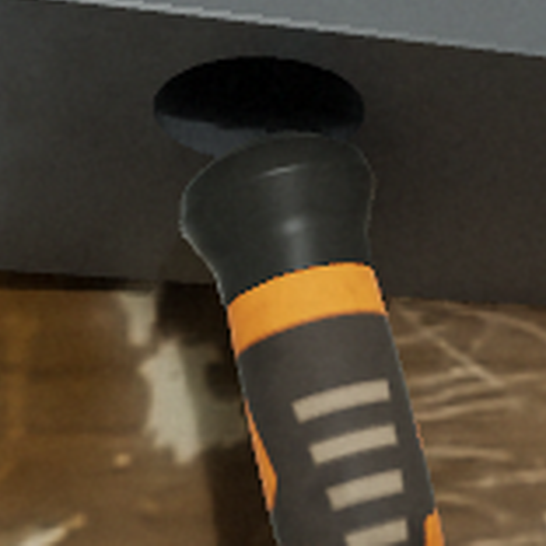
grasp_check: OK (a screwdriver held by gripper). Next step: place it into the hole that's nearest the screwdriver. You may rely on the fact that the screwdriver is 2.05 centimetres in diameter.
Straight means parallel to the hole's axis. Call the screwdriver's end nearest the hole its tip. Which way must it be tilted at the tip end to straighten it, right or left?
right
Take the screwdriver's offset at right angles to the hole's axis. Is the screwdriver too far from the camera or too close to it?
Too far from the camera, by 5 mm.
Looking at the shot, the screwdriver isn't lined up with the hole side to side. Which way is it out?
Right
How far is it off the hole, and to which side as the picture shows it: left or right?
1 mm to the right
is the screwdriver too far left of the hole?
no
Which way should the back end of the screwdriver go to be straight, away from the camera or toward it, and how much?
Toward the camera, 5 degrees.
